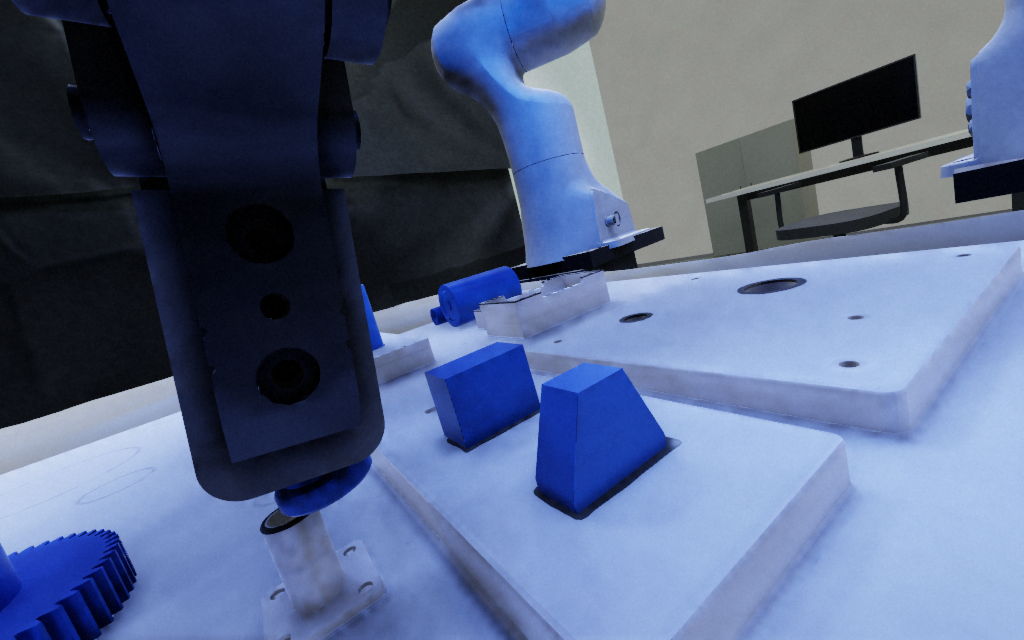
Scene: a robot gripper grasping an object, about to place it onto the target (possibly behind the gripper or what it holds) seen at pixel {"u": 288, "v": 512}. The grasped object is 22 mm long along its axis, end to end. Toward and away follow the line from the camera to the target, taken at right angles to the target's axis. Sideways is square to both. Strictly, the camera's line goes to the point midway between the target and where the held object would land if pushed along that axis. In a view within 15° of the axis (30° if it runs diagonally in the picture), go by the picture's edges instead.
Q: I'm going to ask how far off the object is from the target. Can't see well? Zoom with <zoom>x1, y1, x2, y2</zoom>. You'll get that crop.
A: <zoom>200, 390, 450, 640</zoom>
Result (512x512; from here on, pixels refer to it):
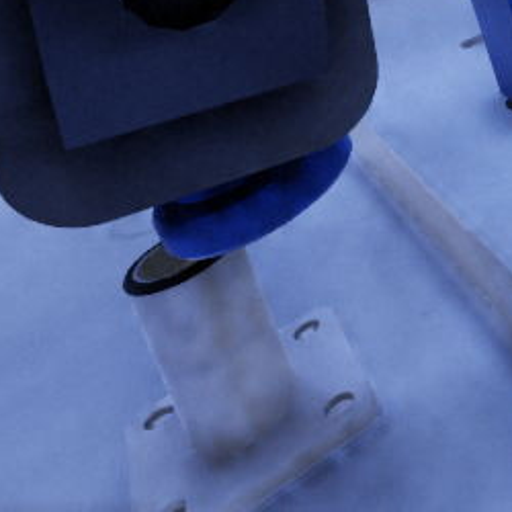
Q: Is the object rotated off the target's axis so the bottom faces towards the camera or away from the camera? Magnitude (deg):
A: 0°
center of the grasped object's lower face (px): [265, 195]
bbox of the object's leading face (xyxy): [168, 137, 355, 264]
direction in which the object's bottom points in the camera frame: [0.32, 0.92, 0.21]
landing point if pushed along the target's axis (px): [274, 217]
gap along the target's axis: 2.0 mm
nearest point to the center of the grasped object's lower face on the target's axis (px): [171, 228]
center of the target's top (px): [180, 251]
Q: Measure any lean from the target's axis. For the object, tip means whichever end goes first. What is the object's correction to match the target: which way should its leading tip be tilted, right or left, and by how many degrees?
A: Left, 5 degrees
